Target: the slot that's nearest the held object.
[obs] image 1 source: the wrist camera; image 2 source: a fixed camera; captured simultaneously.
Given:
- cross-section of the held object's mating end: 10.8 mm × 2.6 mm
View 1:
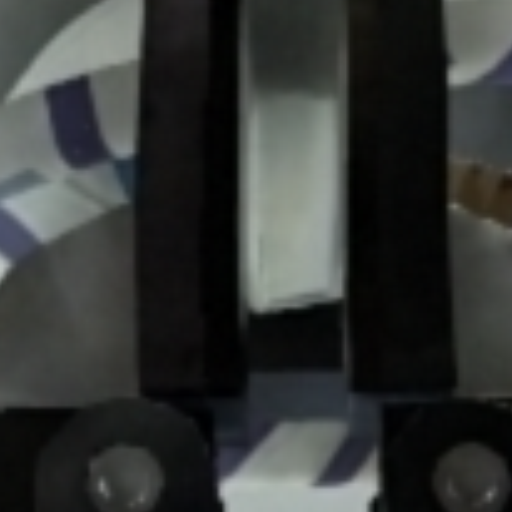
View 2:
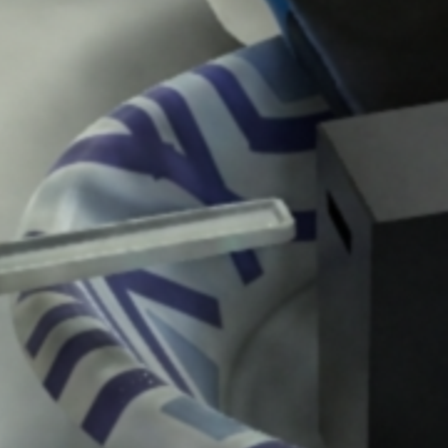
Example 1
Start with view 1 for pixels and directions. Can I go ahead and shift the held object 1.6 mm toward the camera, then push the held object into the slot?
Not yet. That move goes the wrong way. Roll the held object 9° clockwise, as seen from its back end. Shift the held object 1.6 mm away from the camera. Then push it straight in.
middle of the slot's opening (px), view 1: [296, 304]
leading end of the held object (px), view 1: [297, 297]
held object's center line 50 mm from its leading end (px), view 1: [295, 46]
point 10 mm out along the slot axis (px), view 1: [295, 269]
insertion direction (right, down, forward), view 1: [0.00, 0.43, 0.90]
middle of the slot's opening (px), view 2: [339, 222]
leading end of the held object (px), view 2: [289, 218]
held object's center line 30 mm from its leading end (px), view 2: [42, 264]
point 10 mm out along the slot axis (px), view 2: [255, 235]
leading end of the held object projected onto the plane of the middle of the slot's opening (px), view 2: [338, 210]
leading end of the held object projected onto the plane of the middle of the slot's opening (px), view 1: [298, 317]
